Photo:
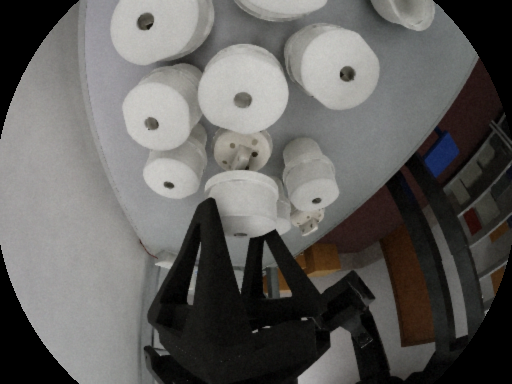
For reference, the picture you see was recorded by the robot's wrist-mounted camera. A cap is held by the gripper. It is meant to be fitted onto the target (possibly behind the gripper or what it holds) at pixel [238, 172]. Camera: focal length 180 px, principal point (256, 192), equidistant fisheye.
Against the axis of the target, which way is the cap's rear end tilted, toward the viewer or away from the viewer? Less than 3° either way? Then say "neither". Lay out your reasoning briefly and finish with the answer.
Leading end at (241, 191)
30 mm back along its center line: (240, 233)
If it were straight, that would be at (241, 230)
The difference has a component of 3.6 px away from the viewer
At about 0.71 px/mm, that's 3.6 / 0.71 = 5.1 mm
Its rear end leans asin(5.1 / 30) = 10° that way, so its leading end points toward the viewer
Answer: Away
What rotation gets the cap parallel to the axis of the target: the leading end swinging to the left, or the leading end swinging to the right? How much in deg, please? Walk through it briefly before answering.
Leading end at (241, 191)
30 mm back along its center line: (240, 233)
If it were straight, that would be at (241, 230)
The difference has a component of 0.8 px to the left
At about 1.64 px/mm, that's 0.8 / 1.64 = 0.5 mm
Its rear end leans asin(0.5 / 30) = 1° that way, so its leading end points to the right
Answer: 1° left
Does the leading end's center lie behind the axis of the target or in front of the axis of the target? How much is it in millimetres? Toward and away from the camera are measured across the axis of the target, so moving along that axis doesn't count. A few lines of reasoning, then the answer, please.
Leading end at (241, 191), target at (238, 172)
Gap along the axis ≈ 8.1 mm
Pushed straight on, it lands at (241, 182)
Its miss has a component of 9.2 px away from the viewer
Scale that way ≈ 0.97 px/mm
Offset = 9.2 / 0.97 = 9.5 mm
Answer: 9.5 mm behind
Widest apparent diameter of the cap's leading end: 73 px
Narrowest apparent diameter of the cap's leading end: 36 px
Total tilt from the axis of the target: 10°
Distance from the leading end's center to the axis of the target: 9.8 mm
